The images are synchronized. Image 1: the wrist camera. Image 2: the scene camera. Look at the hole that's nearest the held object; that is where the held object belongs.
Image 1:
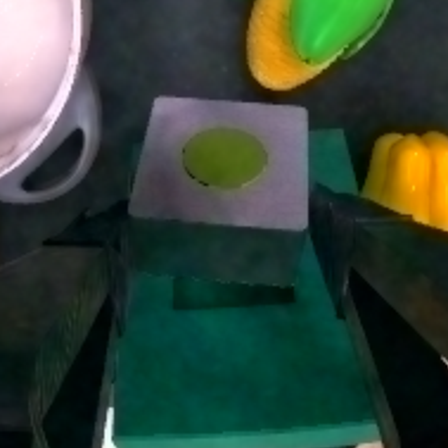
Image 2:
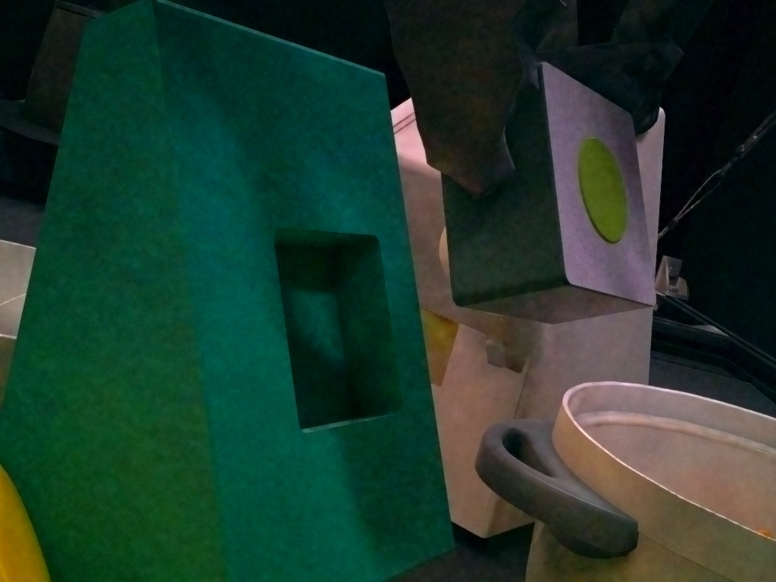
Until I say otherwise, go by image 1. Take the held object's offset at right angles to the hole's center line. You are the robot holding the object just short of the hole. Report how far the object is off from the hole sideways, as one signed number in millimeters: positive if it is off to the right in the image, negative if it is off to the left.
-1.7 mm

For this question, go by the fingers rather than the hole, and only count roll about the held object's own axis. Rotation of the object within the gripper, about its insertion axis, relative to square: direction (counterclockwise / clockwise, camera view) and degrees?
clockwise, 9°

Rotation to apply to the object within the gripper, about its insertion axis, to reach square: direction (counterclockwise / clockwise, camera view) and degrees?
counterclockwise, 9°

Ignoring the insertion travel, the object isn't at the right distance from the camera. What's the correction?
Move it farther from the camera.

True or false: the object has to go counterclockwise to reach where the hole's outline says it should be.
True.

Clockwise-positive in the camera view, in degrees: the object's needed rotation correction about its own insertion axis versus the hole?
-8°

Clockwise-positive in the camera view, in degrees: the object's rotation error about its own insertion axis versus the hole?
8°

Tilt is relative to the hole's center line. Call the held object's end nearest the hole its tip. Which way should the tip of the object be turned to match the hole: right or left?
Right

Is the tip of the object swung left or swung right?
It's swung left.
